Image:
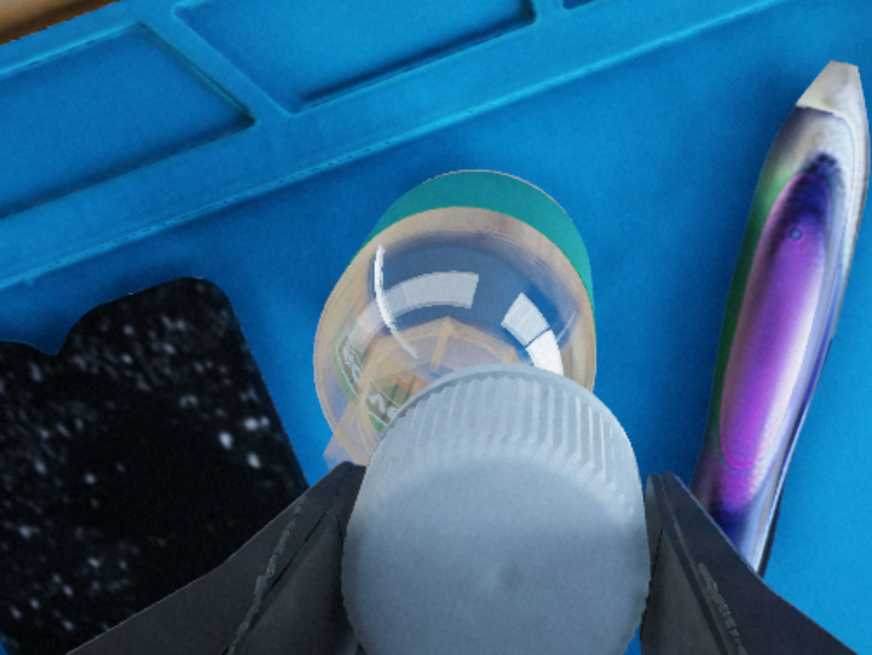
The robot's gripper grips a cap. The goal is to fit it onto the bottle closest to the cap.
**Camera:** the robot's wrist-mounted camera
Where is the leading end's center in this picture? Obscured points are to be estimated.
(504, 492)

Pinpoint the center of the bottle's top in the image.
(428, 461)

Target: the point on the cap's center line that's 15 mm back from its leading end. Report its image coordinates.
(498, 549)

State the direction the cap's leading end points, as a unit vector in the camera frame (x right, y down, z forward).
[-0.02, -0.22, 0.98]

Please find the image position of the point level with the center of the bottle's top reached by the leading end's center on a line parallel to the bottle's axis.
(509, 450)

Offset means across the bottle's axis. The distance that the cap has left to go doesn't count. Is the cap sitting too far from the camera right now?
No

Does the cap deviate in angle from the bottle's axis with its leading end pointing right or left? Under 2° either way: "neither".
neither

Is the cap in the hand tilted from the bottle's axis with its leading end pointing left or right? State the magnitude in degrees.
0°

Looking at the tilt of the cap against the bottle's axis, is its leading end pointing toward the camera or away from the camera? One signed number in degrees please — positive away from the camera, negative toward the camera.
0

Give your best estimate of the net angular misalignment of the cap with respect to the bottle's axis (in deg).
0
